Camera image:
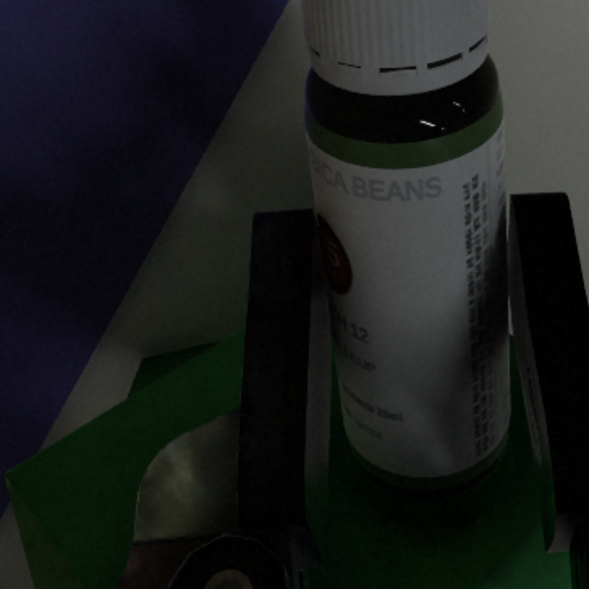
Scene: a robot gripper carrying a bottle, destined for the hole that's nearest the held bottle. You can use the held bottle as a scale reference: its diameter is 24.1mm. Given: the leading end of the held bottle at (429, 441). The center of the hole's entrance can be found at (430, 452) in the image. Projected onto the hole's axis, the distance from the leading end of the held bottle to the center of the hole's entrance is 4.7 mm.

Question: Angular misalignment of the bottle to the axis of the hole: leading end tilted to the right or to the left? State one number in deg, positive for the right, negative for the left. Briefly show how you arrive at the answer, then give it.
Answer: Leading end at (429, 441)
50 mm back along its center line: (407, 159)
If it were straight, that would be at (442, 168)
The difference has a component of 35.5 px to the left
At about 8.11 px/mm, that's 35.5 / 8.11 = 4.4 mm
Its back end leans asin(4.4 / 50) = 5° that way, so its leading end points to the right
So: +5

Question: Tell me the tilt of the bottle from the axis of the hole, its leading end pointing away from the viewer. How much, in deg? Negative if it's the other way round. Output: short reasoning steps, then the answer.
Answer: Leading end at (429, 441)
50 mm back along its center line: (407, 159)
If it were straight, that would be at (442, 168)
The difference has a component of 8.6 px away from the viewer
At about 4.88 px/mm, that's 8.6 / 4.88 = 1.8 mm
Its back end leans asin(1.8 / 50) = 2° that way, so its leading end points toward the viewer
So: -2

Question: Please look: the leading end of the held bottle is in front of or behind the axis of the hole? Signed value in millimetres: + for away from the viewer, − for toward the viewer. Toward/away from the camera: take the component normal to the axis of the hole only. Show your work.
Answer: Leading end at (429, 441), hole at (430, 452)
Gap along the axis ≈ 4.7 mm
Pushed straight in, it lands at (428, 462)
Its miss has a component of 9.9 px toward the viewer
Scale that way ≈ 5.63 px/mm
Offset = 9.9 / 5.63 = 1.8 mm
So: -1.8

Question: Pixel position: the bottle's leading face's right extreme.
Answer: (506, 441)

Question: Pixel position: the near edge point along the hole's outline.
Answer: (426, 529)

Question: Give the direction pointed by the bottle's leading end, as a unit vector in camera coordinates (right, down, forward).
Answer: [0.07, 0.88, 0.47]

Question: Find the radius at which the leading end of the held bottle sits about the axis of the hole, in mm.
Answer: 1.8 mm
